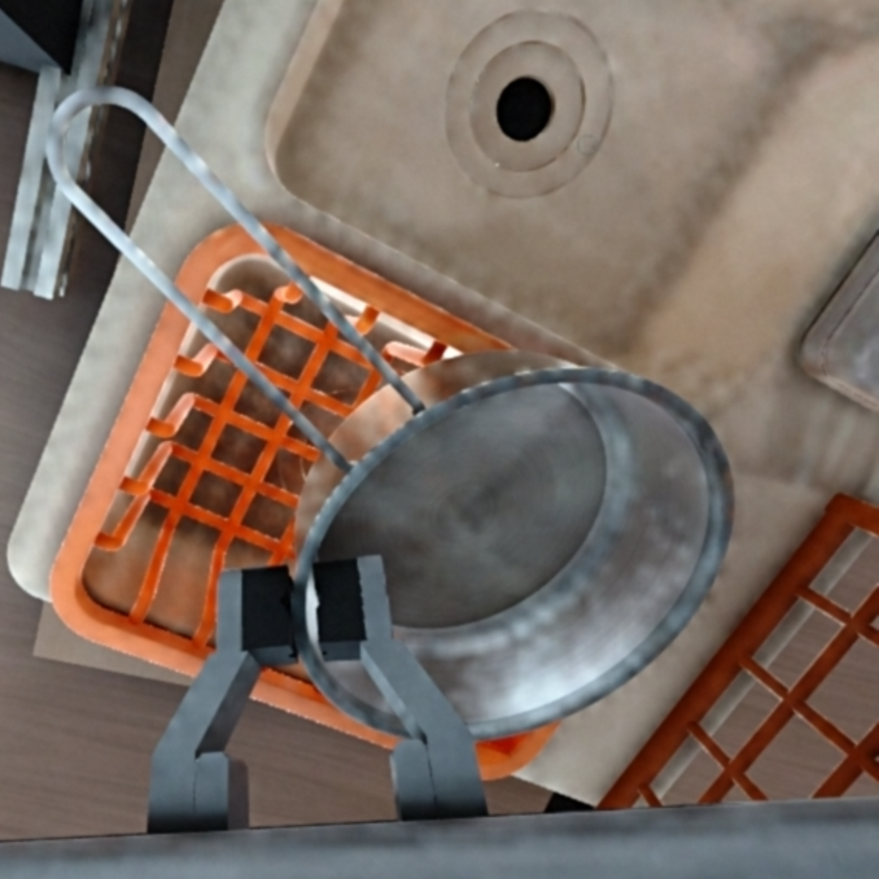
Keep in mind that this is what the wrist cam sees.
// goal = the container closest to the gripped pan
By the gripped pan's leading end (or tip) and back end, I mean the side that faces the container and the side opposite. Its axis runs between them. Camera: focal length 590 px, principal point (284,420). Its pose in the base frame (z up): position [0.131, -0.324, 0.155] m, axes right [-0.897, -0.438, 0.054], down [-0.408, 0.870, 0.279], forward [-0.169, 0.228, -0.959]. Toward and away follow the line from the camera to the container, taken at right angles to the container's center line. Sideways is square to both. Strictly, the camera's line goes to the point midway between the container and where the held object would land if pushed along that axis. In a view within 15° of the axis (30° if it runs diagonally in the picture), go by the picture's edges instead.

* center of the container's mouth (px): (389,544)
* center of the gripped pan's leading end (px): (462,510)
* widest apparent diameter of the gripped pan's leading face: 341 px
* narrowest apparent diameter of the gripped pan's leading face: 263 px
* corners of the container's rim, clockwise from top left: (228,232), (716,479), (506,773), (61,609)
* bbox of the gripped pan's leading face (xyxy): [298, 351, 619, 638]
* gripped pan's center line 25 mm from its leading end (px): (509,573)
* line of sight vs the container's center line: 31 degrees
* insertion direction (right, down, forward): [-0.05, -0.28, 0.96]
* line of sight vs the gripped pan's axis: 42 degrees
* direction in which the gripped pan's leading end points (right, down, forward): [-0.15, -0.42, 0.90]
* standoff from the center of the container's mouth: 8.7 mm
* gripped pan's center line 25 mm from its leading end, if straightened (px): (501,559)
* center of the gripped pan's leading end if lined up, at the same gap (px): (396,560)
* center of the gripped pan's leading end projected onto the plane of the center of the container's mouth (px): (451,497)
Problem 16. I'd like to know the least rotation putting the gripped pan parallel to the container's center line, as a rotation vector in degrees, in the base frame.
[5, 9, 0]
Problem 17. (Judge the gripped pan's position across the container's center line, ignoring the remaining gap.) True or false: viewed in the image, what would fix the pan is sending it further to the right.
False
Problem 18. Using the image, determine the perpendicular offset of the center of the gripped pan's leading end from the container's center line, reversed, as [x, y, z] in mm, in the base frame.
[8.7, 19.6, 0.0]
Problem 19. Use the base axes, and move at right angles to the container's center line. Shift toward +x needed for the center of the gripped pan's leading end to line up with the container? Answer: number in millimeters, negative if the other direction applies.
8.7
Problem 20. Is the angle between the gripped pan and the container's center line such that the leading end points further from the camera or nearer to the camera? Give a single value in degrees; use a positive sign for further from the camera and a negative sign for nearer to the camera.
-10
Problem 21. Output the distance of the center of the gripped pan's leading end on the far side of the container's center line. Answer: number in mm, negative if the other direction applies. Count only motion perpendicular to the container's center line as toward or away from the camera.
-3.0
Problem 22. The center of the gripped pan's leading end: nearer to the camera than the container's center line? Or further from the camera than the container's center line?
nearer
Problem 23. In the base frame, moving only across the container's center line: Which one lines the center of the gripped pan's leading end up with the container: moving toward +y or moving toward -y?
+y
